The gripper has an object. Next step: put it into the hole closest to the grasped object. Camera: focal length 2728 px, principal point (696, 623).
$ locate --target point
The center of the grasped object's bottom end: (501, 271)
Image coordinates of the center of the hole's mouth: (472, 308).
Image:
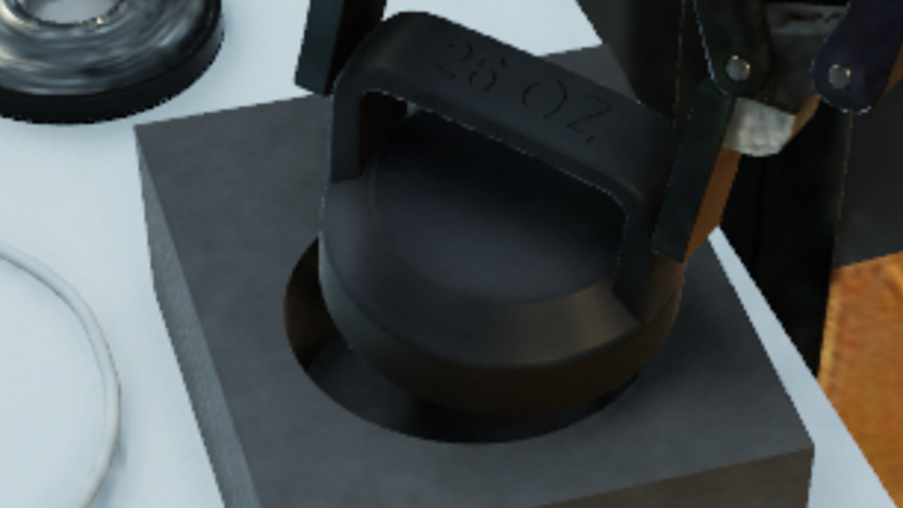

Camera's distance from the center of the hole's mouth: 58.5 cm
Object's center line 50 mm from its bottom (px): (517, 106)
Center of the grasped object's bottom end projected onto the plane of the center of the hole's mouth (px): (501, 307)

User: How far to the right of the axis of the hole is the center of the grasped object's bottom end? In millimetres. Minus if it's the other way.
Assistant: 6.0

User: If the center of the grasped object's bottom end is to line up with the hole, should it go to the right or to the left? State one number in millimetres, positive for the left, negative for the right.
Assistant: 6.0
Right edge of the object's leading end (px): (681, 280)

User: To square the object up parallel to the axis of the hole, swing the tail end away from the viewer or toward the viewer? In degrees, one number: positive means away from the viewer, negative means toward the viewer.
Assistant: 7

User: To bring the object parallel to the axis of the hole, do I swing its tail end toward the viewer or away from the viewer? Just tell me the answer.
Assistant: Away
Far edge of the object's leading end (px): (502, 136)
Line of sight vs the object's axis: 40°

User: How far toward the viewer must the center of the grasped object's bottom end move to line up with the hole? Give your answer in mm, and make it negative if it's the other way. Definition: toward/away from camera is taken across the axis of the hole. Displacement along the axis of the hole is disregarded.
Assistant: 0.3
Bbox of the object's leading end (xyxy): [319, 135, 680, 417]

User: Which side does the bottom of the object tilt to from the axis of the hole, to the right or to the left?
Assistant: Left

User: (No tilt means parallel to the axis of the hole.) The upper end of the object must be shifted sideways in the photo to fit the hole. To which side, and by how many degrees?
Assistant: Left, 3°
